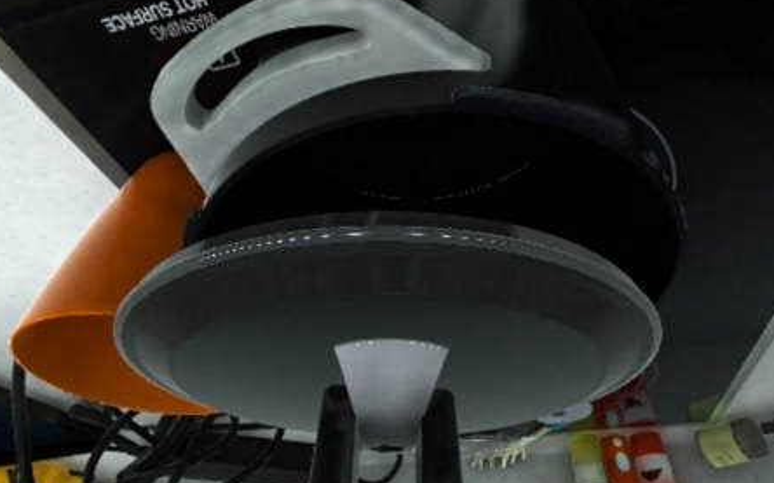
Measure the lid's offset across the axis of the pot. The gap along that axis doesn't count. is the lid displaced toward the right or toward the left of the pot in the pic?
toward the left
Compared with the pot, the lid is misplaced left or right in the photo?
Left
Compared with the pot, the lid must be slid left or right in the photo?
Right
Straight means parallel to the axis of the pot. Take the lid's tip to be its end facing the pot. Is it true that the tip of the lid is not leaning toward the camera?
No
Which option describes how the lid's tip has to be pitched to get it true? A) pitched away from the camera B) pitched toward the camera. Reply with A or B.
A
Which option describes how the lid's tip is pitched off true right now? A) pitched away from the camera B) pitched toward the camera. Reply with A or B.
B
